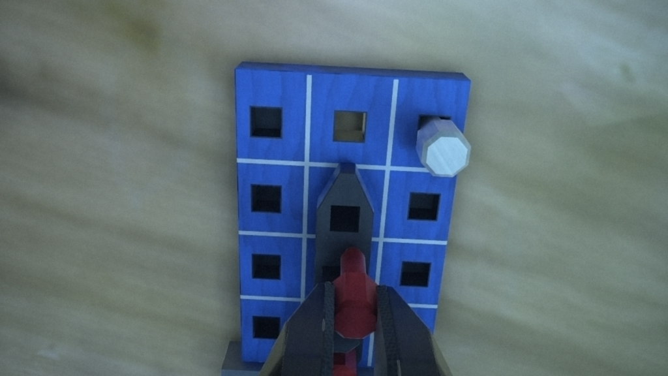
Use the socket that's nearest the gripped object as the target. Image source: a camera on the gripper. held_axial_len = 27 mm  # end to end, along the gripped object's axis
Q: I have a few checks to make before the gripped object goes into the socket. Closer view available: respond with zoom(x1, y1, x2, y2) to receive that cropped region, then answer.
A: zoom(260, 160, 430, 330)
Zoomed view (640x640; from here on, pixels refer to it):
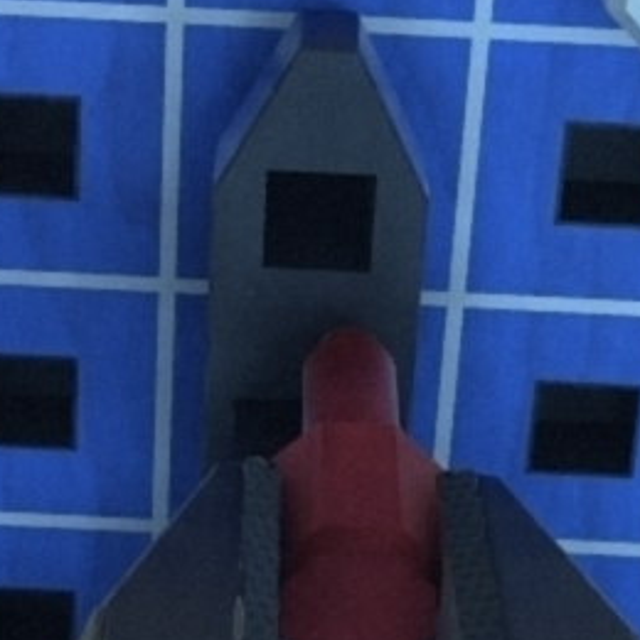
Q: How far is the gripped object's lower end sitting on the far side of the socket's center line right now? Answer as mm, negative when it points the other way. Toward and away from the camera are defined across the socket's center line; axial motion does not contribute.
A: 9.3
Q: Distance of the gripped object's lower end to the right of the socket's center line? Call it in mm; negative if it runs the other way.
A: 1.9
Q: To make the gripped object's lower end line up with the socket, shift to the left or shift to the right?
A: left
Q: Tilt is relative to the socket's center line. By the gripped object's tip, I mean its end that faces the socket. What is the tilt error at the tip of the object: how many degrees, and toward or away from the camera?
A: 4° toward the camera
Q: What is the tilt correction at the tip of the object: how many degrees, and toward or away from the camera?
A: 4° away from the camera
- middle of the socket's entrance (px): (318, 221)
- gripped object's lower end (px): (348, 349)
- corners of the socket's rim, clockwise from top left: (266, 169), (377, 174), (370, 273), (261, 268)
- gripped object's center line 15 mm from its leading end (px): (352, 483)
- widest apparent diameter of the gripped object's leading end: 74 px
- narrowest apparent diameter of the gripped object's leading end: 61 px
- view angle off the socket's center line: 27 degrees
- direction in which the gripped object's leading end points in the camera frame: [0.01, -0.46, 0.89]
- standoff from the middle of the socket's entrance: 1.5 mm
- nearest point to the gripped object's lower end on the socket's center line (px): (319, 231)
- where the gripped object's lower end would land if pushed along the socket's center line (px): (347, 338)
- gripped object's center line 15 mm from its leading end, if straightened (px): (351, 468)
